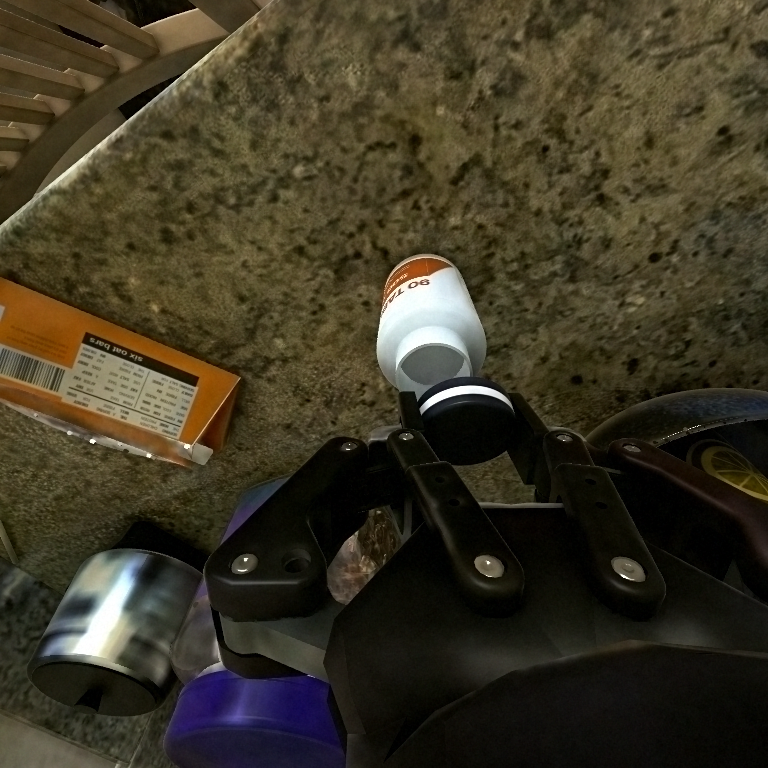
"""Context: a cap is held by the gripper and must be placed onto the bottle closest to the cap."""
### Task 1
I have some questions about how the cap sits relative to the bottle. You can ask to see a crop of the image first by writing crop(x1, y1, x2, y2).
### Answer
crop(370, 290, 560, 480)
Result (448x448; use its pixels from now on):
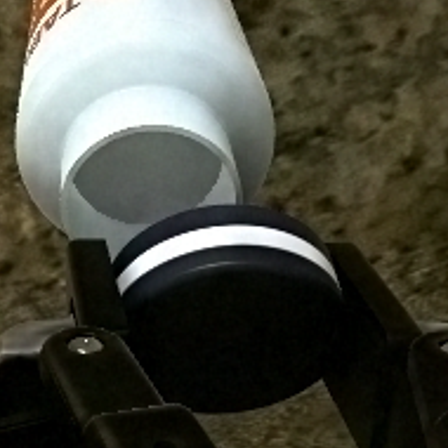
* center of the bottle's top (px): (150, 206)
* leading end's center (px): (216, 284)
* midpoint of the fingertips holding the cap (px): (208, 288)
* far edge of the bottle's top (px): (163, 279)
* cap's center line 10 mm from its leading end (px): (225, 328)
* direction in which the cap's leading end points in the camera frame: [0.00, -0.69, 0.72]
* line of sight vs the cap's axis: 49 degrees
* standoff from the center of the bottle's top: 0.42 cm
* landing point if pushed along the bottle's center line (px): (214, 270)
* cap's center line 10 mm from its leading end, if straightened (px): (223, 319)

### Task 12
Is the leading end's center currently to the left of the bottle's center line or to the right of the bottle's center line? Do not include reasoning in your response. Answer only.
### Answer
right

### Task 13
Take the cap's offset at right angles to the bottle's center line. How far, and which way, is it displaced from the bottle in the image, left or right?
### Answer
9.2 mm right

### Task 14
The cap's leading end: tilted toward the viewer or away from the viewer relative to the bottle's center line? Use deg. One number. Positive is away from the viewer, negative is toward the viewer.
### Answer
-12

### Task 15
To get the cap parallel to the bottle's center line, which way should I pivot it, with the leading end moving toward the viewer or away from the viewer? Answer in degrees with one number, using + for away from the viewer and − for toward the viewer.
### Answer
12

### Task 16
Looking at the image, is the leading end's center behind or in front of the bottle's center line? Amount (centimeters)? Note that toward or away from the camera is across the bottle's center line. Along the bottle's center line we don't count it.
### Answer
1.56 cm behind

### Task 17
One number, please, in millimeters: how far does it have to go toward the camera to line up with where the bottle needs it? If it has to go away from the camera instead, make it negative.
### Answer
+15.6 mm
